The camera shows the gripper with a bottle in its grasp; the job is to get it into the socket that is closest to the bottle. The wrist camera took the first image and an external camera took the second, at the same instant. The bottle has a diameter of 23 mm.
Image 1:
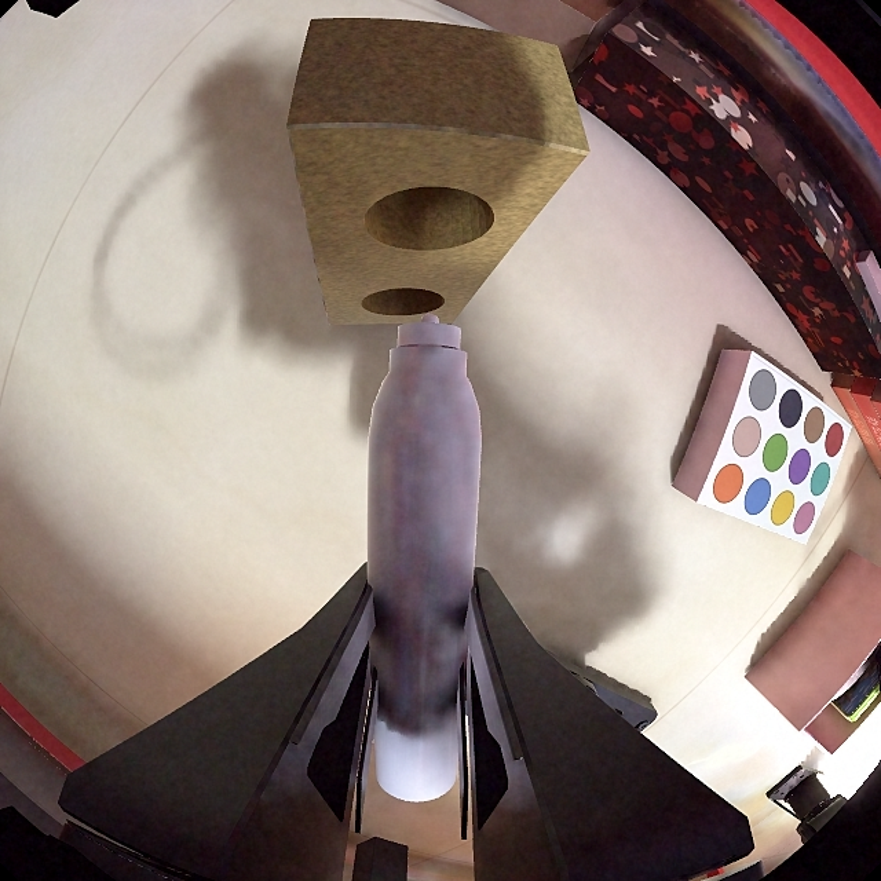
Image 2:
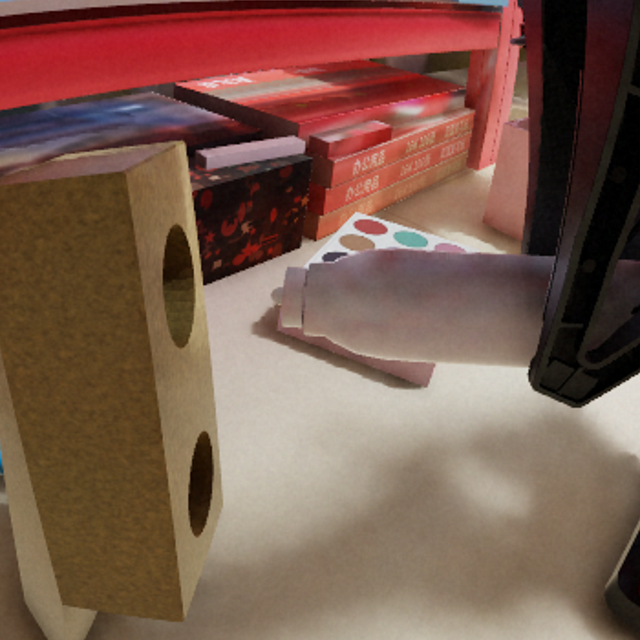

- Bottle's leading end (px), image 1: (430, 313)
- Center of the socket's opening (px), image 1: (429, 222)
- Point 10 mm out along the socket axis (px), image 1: (430, 263)
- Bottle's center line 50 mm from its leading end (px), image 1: (421, 552)
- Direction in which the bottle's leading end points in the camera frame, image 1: [0.04, -1.00, -0.09]
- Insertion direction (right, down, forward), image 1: [-0.04, -1.00, 0.01]
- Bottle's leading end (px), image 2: (271, 295)
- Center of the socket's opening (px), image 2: (180, 286)
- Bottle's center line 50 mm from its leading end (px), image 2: (501, 310)
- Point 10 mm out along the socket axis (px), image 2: (225, 284)
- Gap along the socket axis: 19.8 mm
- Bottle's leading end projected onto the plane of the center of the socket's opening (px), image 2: (182, 299)
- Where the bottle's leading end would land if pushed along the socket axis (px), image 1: (426, 229)
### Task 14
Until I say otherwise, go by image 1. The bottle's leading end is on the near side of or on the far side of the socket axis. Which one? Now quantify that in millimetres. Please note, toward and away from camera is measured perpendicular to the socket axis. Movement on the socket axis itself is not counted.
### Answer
Far side, 3.0 mm
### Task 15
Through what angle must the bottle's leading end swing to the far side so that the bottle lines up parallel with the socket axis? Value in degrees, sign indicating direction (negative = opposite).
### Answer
+5
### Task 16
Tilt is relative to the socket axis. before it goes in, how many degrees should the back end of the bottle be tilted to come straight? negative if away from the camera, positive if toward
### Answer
+5°
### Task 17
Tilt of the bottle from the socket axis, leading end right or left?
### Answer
Right
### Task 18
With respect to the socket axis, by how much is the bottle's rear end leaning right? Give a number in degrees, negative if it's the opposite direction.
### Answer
-5
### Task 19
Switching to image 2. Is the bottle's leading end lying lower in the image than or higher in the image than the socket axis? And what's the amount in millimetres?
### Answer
Lower, 2.9 mm
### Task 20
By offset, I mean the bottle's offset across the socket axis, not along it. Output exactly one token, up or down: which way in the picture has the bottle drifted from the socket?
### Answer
down
